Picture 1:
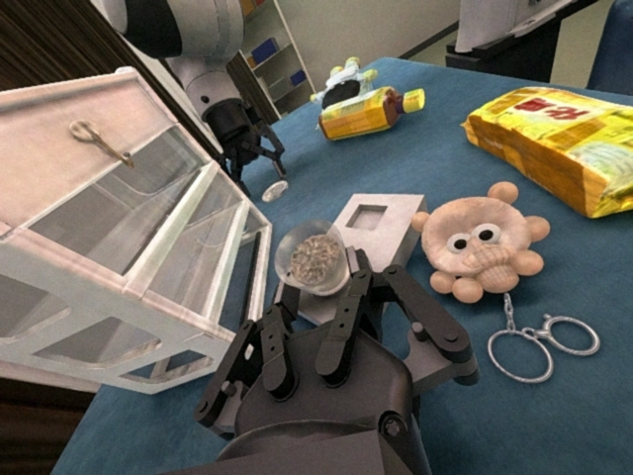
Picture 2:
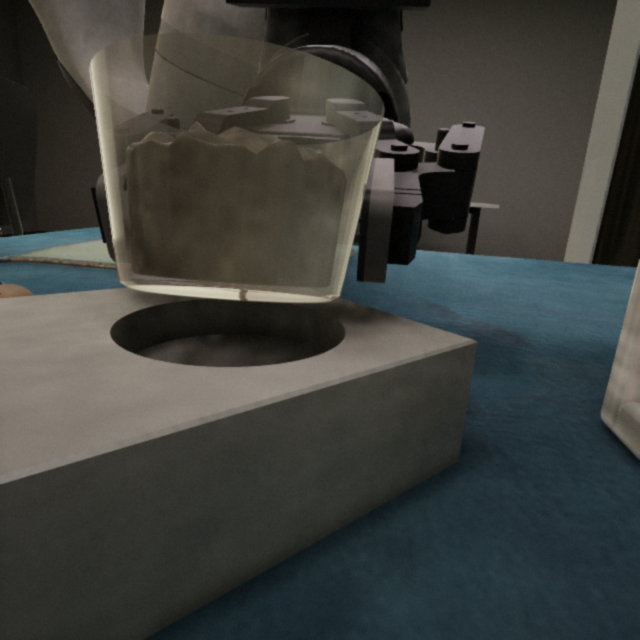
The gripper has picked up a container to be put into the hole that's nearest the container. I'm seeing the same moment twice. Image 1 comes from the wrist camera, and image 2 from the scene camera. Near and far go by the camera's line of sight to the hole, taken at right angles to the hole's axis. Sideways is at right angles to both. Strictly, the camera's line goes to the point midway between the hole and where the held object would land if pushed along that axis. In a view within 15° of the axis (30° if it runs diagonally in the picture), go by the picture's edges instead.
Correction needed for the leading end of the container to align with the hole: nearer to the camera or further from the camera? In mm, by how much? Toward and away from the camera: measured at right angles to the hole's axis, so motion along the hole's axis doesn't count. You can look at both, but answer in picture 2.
0 mm

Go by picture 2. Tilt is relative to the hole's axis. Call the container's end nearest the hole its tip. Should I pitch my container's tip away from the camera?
Yes.

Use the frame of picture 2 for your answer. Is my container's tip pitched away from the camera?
No.

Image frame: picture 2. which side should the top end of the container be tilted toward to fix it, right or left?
left

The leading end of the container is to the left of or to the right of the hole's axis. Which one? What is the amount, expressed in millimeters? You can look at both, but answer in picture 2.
0 mm

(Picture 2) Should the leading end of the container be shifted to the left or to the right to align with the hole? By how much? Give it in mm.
0 mm

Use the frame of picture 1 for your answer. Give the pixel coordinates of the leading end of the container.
x=326, y=270

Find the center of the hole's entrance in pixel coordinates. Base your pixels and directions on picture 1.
x=329, y=274

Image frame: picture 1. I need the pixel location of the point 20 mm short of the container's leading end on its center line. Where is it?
x=317, y=261

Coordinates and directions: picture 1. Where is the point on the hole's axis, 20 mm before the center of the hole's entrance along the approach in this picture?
x=320, y=262

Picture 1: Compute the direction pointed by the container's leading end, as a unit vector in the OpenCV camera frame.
[0.43, 0.52, 0.74]

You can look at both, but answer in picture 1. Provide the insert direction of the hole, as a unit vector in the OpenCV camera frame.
[0.46, 0.64, 0.62]

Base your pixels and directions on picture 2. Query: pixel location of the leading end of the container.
x=233, y=293

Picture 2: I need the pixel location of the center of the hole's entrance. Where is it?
x=233, y=324

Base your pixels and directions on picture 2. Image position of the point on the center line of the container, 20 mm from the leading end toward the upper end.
x=239, y=202

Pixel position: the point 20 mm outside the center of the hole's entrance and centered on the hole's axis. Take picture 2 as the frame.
x=233, y=235

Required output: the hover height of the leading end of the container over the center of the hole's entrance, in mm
7 mm

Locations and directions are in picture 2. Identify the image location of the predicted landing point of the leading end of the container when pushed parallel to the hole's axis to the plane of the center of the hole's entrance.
x=233, y=324

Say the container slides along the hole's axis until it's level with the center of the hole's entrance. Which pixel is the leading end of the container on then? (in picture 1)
x=329, y=275
